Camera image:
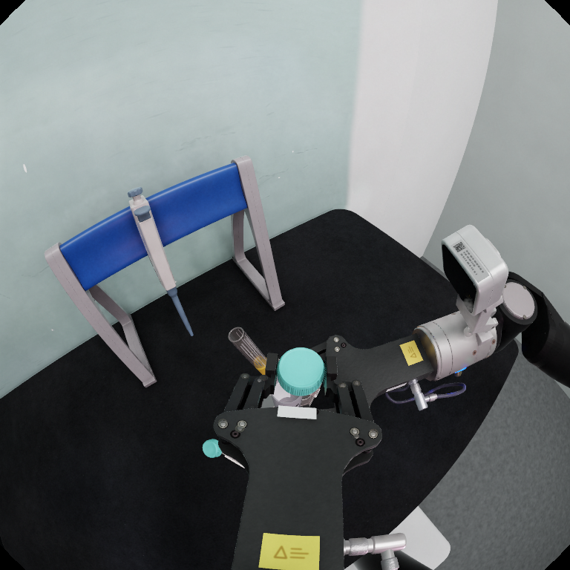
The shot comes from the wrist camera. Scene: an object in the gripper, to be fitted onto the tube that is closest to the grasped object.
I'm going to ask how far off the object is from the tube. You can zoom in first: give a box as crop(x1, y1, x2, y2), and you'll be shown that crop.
crop(220, 330, 340, 450)
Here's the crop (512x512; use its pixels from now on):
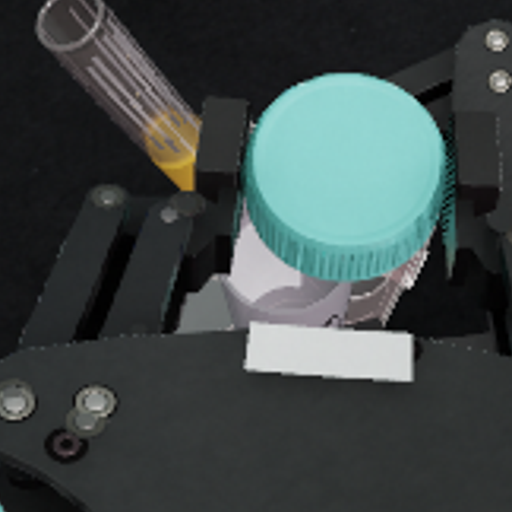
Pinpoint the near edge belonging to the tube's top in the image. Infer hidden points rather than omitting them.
(281, 315)
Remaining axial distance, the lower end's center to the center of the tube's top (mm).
27.1 mm
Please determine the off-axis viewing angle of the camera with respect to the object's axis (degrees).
22 degrees
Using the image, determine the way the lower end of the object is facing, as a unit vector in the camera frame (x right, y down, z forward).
[0.00, 0.66, 0.75]
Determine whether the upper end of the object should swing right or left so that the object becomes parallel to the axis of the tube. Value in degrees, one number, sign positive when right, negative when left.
0
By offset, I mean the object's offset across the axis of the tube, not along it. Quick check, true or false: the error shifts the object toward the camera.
False
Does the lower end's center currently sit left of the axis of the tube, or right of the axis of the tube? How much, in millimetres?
Right, 10.0 mm
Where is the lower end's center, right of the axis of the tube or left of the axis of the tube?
Right
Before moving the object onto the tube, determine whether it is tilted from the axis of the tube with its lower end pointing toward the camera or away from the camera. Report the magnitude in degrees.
Toward, 3 degrees
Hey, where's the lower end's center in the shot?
(343, 189)
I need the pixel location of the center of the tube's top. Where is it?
(285, 246)
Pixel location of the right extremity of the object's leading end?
(441, 192)
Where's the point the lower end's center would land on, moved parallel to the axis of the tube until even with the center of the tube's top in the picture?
(337, 235)
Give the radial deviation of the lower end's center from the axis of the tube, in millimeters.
10.4 mm
